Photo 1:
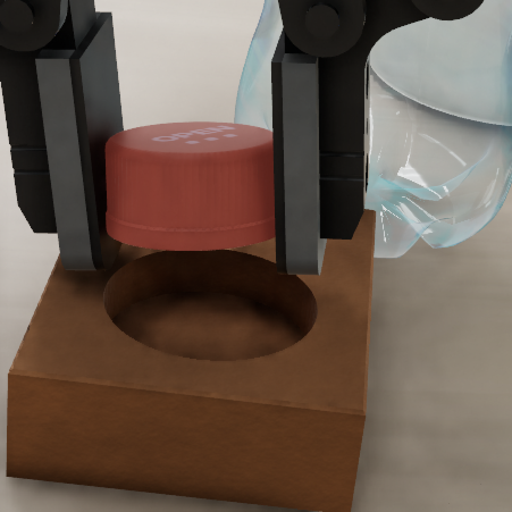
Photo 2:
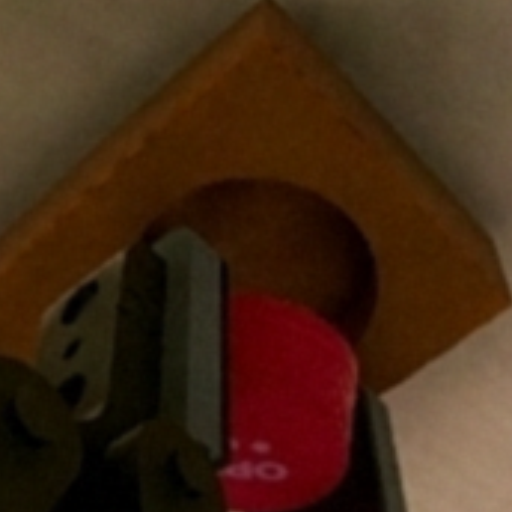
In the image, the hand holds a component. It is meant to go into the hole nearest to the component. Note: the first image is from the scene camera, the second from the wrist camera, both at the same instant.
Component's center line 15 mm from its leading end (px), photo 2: (234, 460)
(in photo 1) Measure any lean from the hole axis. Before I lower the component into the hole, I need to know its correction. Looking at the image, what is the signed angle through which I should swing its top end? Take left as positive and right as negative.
-6°
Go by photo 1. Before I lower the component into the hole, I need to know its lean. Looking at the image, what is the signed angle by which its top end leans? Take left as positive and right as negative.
6°
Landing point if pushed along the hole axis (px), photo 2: (252, 321)
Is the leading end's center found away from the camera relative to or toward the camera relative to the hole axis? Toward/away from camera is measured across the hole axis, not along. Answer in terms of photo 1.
Away
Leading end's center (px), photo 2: (249, 367)
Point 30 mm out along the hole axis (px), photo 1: (227, 136)
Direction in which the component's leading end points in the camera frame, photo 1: [-0.02, 0.96, 0.26]
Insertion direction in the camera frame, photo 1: [-0.15, 0.87, 0.47]
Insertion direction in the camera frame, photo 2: [0.04, -0.52, 0.85]
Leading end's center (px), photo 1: (197, 227)
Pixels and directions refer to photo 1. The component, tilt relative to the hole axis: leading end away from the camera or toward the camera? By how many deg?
Toward, 14°
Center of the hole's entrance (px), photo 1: (211, 300)
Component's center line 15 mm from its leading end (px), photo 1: (194, 136)
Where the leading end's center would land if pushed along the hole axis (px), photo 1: (192, 286)
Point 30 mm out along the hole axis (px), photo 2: (244, 425)
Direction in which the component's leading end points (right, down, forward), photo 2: [0.12, -0.72, 0.69]
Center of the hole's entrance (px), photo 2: (253, 290)
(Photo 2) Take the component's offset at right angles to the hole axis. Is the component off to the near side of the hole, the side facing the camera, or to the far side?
far
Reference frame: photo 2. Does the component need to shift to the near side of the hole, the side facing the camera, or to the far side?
near
